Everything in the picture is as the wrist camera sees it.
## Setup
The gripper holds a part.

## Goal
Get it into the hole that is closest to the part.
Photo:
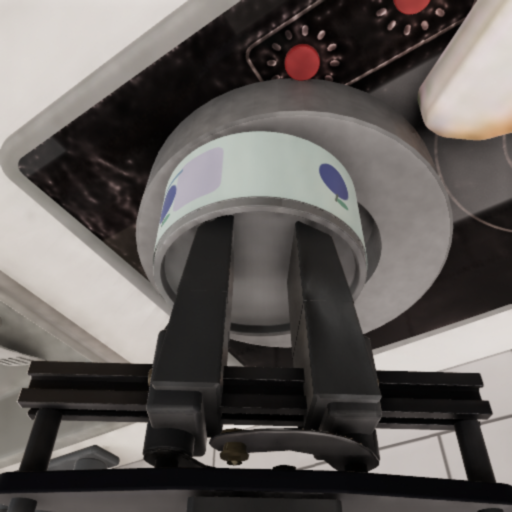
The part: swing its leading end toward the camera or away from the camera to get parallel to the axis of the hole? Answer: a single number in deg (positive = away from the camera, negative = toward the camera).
+6.6
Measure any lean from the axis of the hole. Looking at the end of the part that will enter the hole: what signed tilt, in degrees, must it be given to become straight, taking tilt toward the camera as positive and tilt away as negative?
-6.6°
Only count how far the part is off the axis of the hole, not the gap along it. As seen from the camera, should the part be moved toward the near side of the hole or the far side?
far
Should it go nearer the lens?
No
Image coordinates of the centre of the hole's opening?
(291, 255)
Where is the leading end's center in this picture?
(260, 210)
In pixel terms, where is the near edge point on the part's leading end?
(256, 131)
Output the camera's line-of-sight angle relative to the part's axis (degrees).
44.6 degrees
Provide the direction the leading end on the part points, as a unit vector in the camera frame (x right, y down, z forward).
[0.01, -0.76, 0.64]
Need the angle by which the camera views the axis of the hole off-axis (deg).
43.3 degrees
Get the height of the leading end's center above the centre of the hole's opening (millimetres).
5.2 mm
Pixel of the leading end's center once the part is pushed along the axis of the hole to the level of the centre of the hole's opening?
(260, 201)
